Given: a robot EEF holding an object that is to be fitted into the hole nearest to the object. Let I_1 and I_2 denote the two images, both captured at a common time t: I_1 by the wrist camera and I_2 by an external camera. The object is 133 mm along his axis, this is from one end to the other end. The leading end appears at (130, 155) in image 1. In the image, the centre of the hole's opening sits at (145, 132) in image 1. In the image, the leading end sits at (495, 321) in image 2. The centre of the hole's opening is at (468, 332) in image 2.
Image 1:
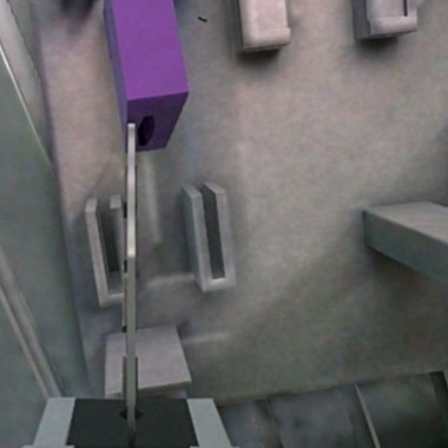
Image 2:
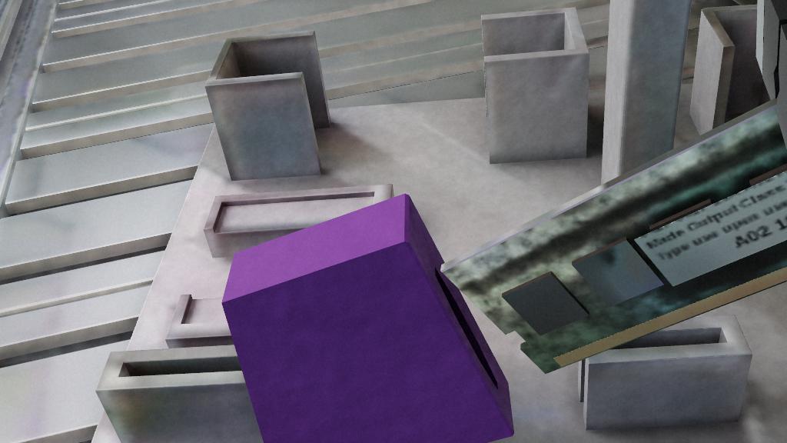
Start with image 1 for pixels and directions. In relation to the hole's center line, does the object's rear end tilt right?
No

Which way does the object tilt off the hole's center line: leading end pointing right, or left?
Right

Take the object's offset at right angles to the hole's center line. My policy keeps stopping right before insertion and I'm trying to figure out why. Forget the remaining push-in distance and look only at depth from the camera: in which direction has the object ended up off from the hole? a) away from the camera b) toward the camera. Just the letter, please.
b

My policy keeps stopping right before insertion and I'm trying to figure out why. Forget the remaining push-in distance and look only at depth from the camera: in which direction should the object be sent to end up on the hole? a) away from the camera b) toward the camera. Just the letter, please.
a

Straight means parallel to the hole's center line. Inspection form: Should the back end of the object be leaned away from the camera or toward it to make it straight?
The back end should be leaned 17.2° away from the camera.

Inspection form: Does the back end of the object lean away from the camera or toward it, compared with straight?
The back end leans 17.2° toward the camera.

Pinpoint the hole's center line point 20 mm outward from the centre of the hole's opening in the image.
(156, 203)

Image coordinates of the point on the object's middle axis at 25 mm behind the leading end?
(130, 247)

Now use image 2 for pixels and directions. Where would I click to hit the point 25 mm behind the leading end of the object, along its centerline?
(619, 267)

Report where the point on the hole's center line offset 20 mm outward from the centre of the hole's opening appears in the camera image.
(570, 301)

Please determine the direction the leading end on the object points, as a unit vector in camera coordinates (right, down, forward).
[-0.75, 0.41, 0.52]

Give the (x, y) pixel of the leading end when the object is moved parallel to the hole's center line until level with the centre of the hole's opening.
(458, 332)

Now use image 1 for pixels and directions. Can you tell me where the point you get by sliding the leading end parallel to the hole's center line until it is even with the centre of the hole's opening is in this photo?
(126, 130)

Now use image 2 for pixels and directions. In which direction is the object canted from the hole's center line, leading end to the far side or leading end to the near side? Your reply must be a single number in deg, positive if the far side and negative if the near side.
17.7

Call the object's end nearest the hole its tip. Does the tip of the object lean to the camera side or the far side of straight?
It leans to the far side, by 17.7°.

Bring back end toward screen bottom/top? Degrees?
Toward screen bottom, 6.0°
